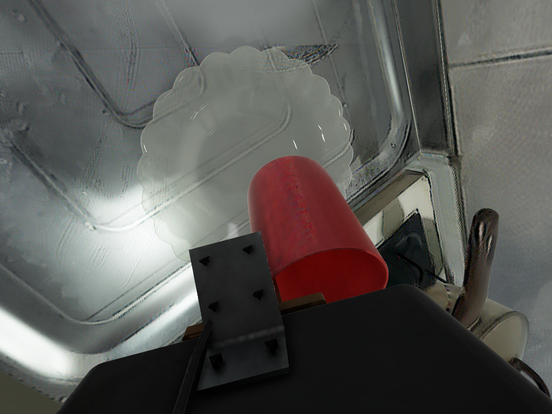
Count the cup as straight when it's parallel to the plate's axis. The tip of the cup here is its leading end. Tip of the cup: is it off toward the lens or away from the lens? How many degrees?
Away from the lens, 6°
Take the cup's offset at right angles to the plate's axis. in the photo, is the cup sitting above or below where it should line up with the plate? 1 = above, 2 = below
2
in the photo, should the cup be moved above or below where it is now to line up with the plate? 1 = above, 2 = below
1
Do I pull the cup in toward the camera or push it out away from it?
Pull it in toward the camera, 11.2 mm.
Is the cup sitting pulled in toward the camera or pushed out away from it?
Pushed out away from the camera, 11.2 mm.
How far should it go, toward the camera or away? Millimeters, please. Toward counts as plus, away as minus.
+11.2 mm
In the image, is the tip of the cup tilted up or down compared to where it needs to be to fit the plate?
up
